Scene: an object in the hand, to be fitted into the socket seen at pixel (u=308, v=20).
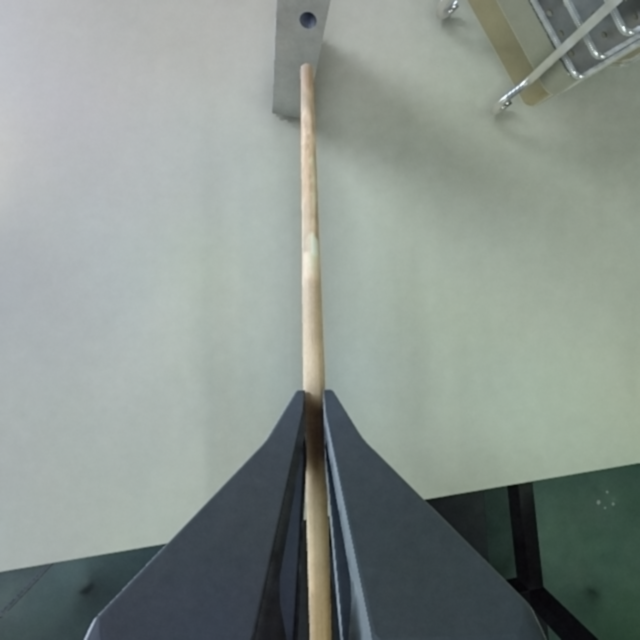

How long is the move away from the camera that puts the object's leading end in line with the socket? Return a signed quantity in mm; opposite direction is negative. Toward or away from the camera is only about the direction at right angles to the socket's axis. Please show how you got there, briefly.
Leading end at (306, 67), socket at (308, 20)
Gap along the axis ≈ 8.2 mm
Pushed straight in, it lands at (307, 45)
Its miss has a component of 24.6 px farther from the camera
Scale that way ≈ 2.76 px/mm
Offset = 24.6 / 2.76 = 8.9 mm
=> -8.9

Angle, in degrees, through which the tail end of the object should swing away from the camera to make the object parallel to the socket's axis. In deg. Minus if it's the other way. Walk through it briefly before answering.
Leading end at (306, 67)
50 mm back along its center line: (310, 209)
If it were straight, that would be at (301, 208)
The difference has a component of 0.8 px farther from the camera
At about 1.08 px/mm, that's 0.8 / 1.08 = 0.7 mm
Its tail end leans asin(0.7 / 50) = 1° that way, so its leading end points closer to the camera
=> -1
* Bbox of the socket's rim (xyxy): [299, 11, 316, 28]
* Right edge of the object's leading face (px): (312, 68)
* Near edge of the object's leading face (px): (306, 62)
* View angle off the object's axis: 51 deg
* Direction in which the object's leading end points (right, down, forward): [-0.03, -1.00, 0.00]
